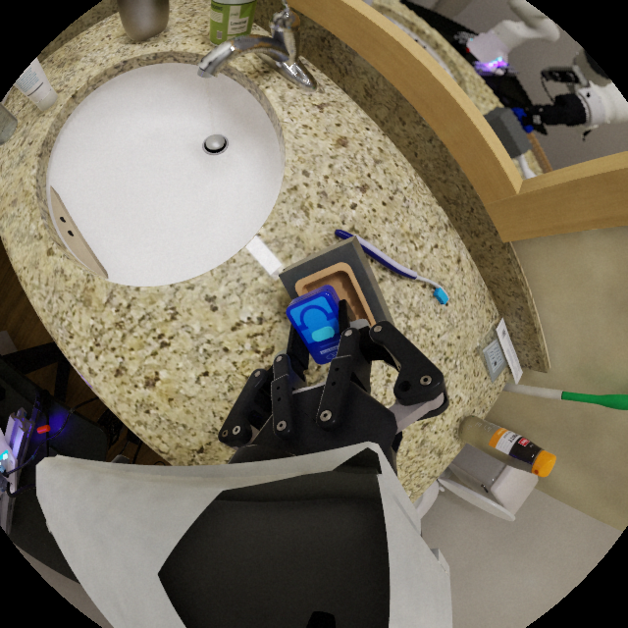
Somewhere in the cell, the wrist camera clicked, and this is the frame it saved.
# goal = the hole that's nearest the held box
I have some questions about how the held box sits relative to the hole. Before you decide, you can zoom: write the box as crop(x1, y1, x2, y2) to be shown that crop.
crop(260, 200, 420, 360)
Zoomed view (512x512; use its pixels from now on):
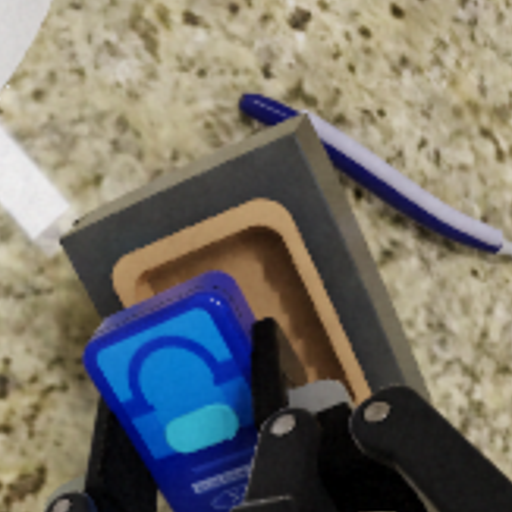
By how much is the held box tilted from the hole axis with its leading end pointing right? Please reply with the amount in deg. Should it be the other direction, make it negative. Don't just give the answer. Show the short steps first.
Leading end at (210, 386)
10 mm back along its center line: (204, 405)
If it were straight, that would be at (202, 405)
The difference has a component of 1.9 px right
At about 4.13 px/mm, that's 1.9 / 4.13 = 0.5 mm
Its back end leans asin(0.5 / 10) = 3° that way, so its leading end points left
Final answer: -3
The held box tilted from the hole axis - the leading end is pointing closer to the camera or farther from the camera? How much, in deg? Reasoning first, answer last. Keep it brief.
Leading end at (210, 386)
10 mm back along its center line: (204, 405)
If it were straight, that would be at (202, 405)
The difference has a component of 1.0 px closer to the camera
At about 3.53 px/mm, that's 1.0 / 3.53 = 0.3 mm
Its back end leans asin(0.3 / 10) = 2° that way, so its leading end points farther from the camera
Final answer: 2° farther
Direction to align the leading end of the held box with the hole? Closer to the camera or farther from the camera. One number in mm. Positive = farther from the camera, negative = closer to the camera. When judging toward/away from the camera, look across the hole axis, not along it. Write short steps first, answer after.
Leading end at (210, 386), hole at (247, 349)
Gap along the axis ≈ 16.6 mm
Pushed straight in, it lands at (223, 358)
Its miss has a component of 17.3 px farther from the camera
Scale that way ≈ 3.32 px/mm
Offset = 17.3 / 3.32 = 5.2 mm
Final answer: -5.2
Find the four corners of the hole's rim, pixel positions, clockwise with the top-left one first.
(125, 279), (272, 216), (365, 419), (224, 464)
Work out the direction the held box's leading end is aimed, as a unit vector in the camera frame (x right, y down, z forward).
[0.19, -0.43, 0.88]
